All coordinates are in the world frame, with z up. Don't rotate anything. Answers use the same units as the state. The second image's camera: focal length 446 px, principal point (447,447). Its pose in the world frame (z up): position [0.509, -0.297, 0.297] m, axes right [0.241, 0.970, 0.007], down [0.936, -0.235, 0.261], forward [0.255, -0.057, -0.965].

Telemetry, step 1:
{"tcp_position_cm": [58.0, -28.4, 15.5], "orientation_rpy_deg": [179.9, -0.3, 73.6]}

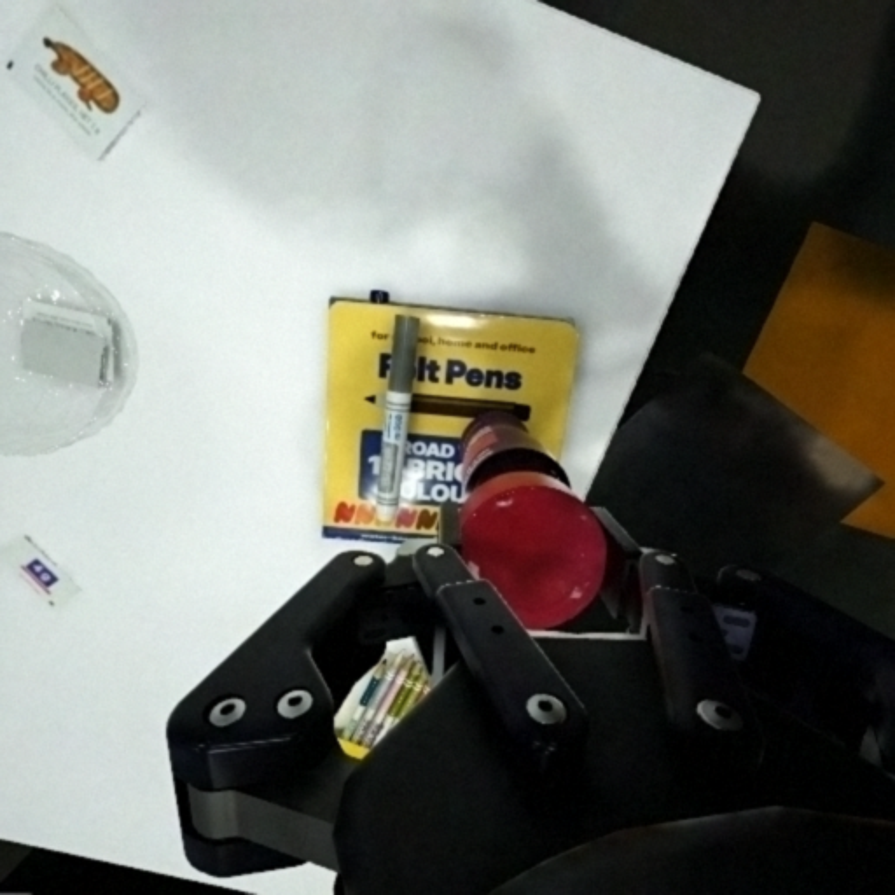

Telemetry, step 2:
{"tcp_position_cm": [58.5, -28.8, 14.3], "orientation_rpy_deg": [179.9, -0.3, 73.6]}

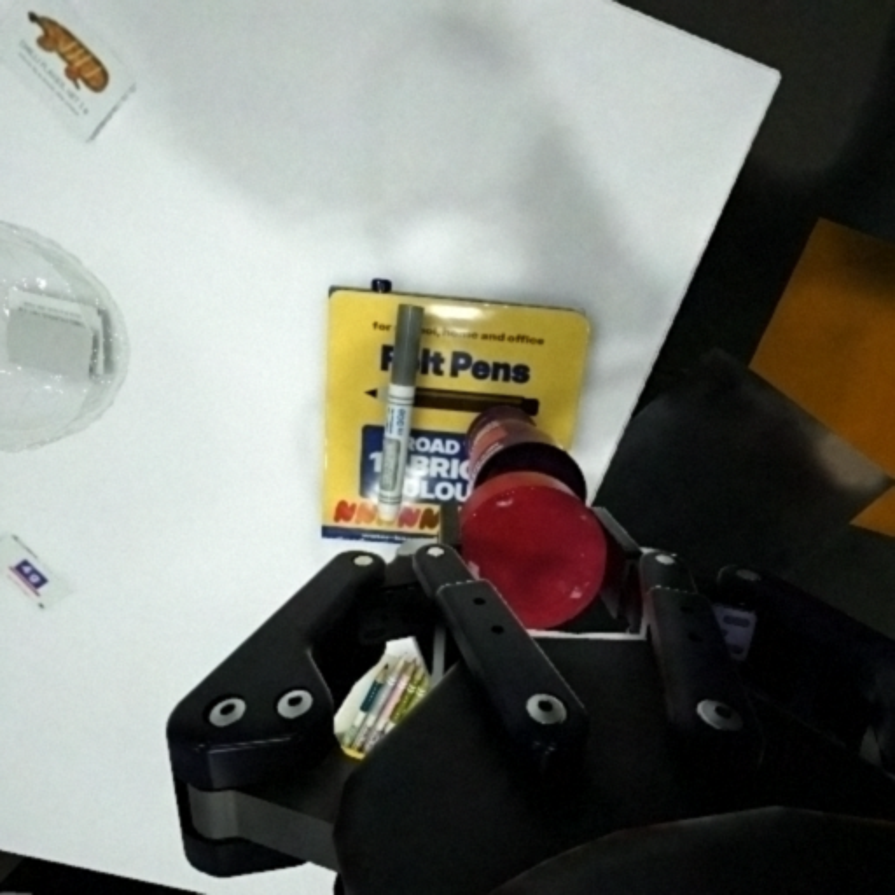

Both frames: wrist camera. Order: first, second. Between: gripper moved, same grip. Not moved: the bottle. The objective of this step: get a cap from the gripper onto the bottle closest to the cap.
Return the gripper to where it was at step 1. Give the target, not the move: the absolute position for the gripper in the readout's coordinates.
[58.0, -28.4, 15.5]

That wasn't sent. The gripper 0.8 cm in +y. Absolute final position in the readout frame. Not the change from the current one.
[58.5, -28.0, 14.3]

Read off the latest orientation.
[179.9, -0.3, 73.6]
